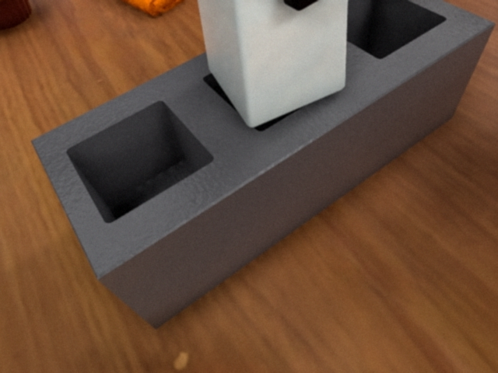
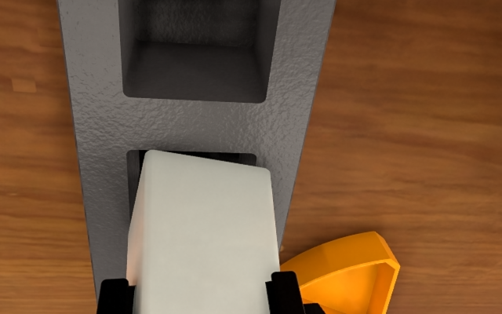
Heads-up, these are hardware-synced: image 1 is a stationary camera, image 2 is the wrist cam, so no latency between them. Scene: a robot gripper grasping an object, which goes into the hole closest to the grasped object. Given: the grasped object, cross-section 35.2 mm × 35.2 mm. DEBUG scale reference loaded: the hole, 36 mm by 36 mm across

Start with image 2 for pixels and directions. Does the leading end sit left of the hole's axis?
No
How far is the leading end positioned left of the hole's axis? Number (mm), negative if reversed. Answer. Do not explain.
-2
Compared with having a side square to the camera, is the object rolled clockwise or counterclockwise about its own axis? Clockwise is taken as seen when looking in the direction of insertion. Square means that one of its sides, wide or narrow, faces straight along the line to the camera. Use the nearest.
Clockwise
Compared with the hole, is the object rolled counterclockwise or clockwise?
Clockwise
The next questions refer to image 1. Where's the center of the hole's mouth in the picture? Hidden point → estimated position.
[270, 79]
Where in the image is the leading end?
[273, 78]
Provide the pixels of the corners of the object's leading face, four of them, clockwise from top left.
[208, 69], [293, 35], [346, 89], [249, 130]
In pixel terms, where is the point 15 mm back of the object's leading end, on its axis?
[270, 40]
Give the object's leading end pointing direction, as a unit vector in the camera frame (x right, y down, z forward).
[0.11, 0.56, 0.82]
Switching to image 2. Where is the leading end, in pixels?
[196, 202]
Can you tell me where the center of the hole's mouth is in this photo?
[190, 199]
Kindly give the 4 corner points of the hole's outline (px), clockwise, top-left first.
[126, 149], [257, 153], [244, 240], [131, 240]
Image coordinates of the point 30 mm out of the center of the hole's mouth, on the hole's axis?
[190, 282]
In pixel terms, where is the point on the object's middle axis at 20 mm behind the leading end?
[198, 255]
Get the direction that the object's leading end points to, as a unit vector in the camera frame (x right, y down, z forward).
[-0.10, -0.63, 0.77]
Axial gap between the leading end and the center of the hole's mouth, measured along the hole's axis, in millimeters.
1 mm
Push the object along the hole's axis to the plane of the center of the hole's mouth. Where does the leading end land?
[196, 199]
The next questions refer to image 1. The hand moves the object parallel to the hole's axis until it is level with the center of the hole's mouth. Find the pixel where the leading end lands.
[273, 82]
